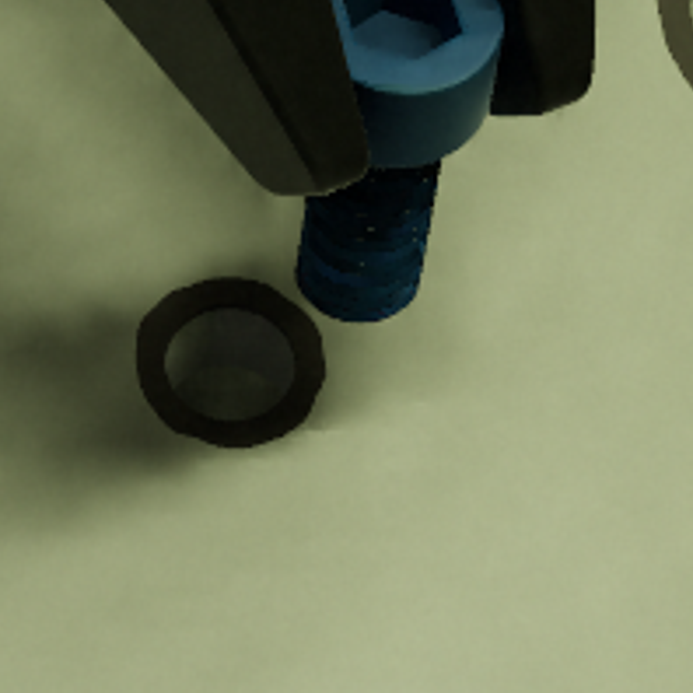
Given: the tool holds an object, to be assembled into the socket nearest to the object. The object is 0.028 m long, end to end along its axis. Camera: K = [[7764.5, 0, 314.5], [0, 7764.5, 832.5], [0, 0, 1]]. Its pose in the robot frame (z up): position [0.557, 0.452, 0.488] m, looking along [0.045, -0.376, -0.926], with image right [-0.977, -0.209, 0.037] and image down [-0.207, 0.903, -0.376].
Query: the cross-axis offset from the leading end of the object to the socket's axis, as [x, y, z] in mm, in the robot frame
[7.8, 2.1, 0.0]

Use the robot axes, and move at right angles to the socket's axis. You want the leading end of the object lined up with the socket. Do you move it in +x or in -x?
+x

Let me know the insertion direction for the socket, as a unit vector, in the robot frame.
[0.00, 0.00, -1.00]

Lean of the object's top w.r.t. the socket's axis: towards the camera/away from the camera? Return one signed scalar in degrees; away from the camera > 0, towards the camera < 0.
+10.4

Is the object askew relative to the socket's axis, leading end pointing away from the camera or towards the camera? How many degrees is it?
Towards, 10.4°

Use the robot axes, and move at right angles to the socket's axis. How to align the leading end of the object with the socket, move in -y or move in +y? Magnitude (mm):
+y, 2 mm

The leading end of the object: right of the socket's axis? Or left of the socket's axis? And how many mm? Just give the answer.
Right, 8 mm

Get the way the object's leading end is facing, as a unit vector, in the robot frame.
[0.02, 0.18, -0.98]

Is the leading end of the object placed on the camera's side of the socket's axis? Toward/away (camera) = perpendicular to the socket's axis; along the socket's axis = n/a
No

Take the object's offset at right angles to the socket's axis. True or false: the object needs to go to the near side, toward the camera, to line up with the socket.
True

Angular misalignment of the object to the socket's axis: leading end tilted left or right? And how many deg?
Left, 2.7°

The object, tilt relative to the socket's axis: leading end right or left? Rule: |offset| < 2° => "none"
Left
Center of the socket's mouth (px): (230, 361)
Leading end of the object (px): (357, 277)
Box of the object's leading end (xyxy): [294, 226, 420, 328]
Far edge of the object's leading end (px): (360, 227)
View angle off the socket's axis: 25.6°
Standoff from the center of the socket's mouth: 12 mm
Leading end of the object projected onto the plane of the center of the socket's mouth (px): (349, 358)
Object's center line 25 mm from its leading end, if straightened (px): (374, 101)
